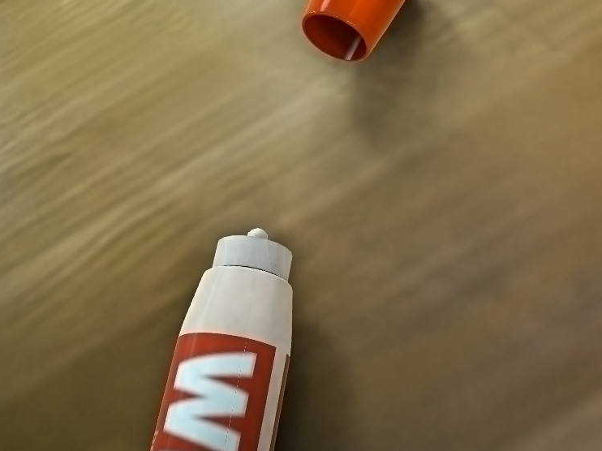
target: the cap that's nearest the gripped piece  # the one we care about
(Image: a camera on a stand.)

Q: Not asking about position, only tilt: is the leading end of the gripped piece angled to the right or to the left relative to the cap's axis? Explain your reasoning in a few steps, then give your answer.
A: Leading end at [259, 229]
30 mm back along its center line: [220, 412]
If it were straight, that would be at [170, 397]
The difference has a component of 51.0 px to the right
At about 6.53 px/mm, that's 51.0 / 6.53 = 7.8 mm
Its back end leans asin(7.8 / 30) = 15° that way, so its leading end points to the left
Answer: left
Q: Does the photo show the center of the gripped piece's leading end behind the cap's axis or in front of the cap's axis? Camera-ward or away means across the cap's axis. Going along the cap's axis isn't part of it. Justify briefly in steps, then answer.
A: Leading end at [259, 229], cap at [335, 38]
Gap along the axis ≈ 40.3 mm
Pushed straight in, it lands at [353, 51]
Its miss has a component of 2.9 px away from the viewer
Scale that way ≈ 2.7 px/mm
Offset = 2.9 / 2.7 = 1.1 mm
Answer: behind
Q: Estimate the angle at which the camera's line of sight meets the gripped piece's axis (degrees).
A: 70°
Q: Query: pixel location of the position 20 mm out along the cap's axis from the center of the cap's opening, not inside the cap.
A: [289, 120]
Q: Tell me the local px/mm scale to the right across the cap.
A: 5.2
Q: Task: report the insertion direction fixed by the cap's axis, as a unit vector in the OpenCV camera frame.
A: [0.39, -0.77, 0.51]
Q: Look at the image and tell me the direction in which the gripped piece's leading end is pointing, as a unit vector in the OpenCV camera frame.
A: [0.13, -0.84, 0.52]
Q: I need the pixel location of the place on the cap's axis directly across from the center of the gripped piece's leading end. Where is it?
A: [237, 215]
